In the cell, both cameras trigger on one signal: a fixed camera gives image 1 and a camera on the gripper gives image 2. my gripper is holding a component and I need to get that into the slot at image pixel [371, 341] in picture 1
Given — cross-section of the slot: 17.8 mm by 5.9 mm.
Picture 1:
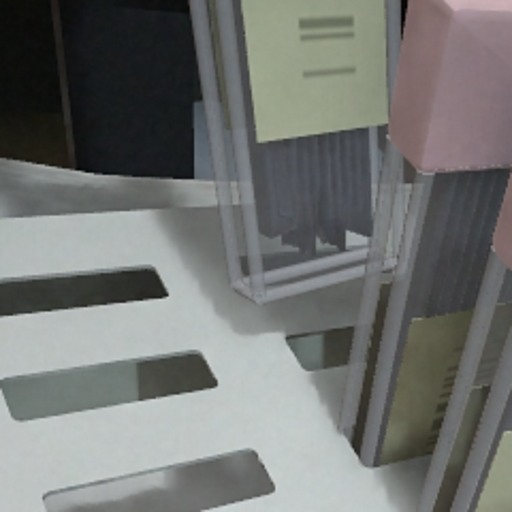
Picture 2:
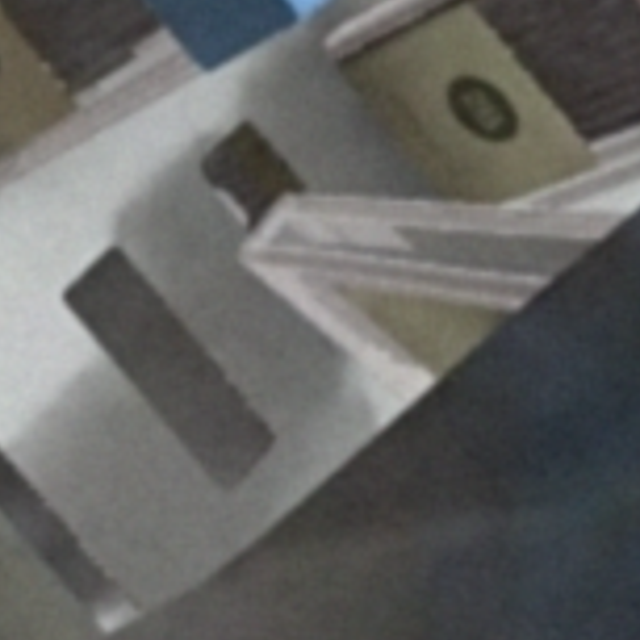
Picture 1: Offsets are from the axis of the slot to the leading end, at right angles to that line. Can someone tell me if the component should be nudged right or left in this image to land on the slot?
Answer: It should be nudged right.

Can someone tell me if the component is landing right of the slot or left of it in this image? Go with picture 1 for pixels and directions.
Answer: It's landing left of it.

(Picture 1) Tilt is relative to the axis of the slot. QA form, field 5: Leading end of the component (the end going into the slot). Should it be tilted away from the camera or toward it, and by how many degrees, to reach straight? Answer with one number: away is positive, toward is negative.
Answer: 13°

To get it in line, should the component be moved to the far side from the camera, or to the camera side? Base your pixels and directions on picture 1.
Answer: To the camera side, 0.9 mm.

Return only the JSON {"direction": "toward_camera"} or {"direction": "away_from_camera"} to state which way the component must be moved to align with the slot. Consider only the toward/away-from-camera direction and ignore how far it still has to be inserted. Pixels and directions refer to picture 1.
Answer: {"direction": "toward_camera"}

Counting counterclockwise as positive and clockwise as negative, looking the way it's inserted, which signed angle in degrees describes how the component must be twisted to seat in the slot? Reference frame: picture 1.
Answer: -11°

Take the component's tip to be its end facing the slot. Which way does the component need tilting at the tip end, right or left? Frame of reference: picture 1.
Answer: Left

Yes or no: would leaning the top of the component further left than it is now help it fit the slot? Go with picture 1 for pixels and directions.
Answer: no

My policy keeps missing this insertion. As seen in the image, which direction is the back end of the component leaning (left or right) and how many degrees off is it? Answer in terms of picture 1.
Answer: Left, 11 degrees
